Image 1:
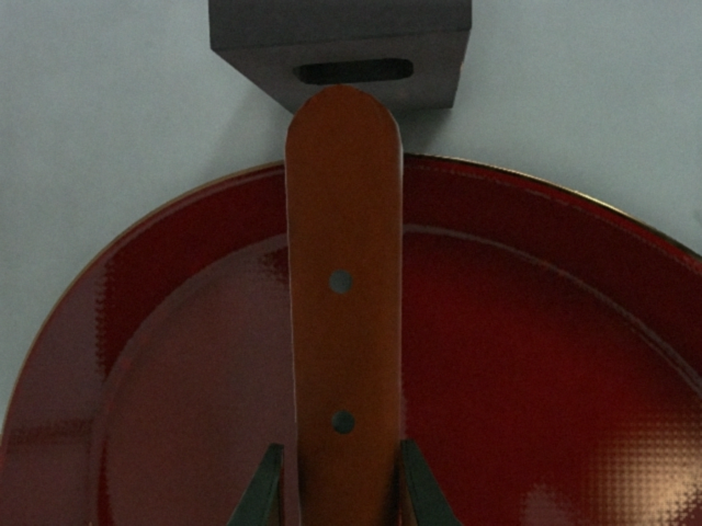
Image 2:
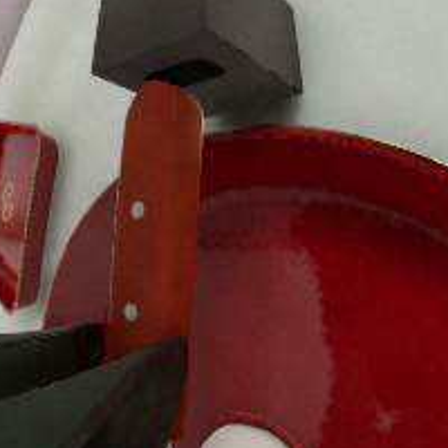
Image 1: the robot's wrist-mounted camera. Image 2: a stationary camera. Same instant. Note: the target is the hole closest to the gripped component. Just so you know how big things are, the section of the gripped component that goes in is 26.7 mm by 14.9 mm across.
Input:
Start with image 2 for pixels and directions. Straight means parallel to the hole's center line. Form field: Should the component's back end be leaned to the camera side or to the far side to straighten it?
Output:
The back end should be leaned 4° to the far side.

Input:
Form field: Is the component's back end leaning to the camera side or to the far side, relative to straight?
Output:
The back end leans 4° to the camera side.

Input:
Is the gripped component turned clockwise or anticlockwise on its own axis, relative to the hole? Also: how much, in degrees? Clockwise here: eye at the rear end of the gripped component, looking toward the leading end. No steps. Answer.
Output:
0°

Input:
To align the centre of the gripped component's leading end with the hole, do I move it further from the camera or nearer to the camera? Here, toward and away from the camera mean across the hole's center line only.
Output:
further

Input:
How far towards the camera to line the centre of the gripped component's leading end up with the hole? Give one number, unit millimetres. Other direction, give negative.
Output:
-5

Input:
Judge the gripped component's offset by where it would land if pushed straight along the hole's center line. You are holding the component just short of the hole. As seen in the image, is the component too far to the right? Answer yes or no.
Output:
No

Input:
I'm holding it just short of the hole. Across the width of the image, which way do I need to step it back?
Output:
To the right.
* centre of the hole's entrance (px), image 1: [353, 72]
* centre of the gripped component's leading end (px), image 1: [343, 96]
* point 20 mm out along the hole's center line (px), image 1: [355, 154]
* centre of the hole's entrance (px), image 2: [184, 75]
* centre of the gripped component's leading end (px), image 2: [165, 89]
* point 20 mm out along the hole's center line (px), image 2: [183, 128]
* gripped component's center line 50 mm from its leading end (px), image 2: [153, 237]
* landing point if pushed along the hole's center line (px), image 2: [166, 69]
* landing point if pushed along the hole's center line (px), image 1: [342, 62]

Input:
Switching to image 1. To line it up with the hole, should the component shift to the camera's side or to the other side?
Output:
the other side

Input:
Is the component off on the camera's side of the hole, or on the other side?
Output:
the camera's side

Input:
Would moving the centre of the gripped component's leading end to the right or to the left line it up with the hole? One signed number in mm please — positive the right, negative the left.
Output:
+3

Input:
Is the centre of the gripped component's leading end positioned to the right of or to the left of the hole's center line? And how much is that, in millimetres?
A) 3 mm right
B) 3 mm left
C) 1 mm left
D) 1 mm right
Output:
B
